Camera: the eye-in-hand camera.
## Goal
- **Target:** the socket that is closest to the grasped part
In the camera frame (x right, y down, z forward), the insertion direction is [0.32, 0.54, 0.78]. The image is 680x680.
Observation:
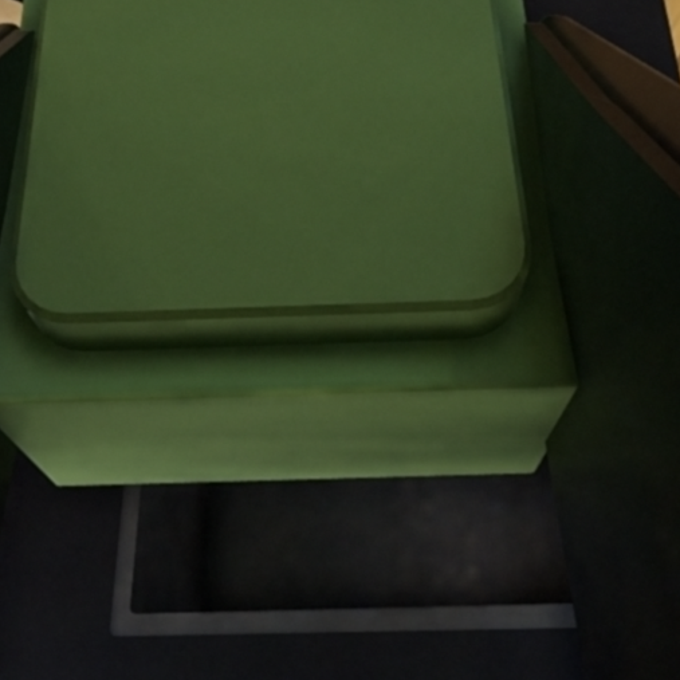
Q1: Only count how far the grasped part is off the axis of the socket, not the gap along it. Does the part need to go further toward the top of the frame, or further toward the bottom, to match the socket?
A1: Further toward the bottom

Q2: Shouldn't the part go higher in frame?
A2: No

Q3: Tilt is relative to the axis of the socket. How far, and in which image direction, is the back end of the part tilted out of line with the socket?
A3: 15° to the right

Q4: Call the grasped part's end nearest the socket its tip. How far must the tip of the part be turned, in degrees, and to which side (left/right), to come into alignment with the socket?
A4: 15 degrees, right

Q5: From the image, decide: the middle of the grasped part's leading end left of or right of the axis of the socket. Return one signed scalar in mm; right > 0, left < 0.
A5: 0.2

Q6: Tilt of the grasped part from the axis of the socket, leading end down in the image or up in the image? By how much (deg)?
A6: Up, 2 deg

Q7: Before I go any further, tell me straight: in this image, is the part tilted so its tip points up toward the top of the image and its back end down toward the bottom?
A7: Yes

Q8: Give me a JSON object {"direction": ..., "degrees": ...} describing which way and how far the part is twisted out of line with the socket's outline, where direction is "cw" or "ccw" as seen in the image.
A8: {"direction": "ccw", "degrees": 2}

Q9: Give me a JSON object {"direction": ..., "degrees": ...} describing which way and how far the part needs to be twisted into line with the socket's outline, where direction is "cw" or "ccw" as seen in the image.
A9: {"direction": "cw", "degrees": 2}
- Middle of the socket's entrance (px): (344, 375)
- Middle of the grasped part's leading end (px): (287, 256)
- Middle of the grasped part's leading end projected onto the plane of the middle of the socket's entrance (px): (345, 332)
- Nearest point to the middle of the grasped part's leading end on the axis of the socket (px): (285, 303)
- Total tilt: 16 deg
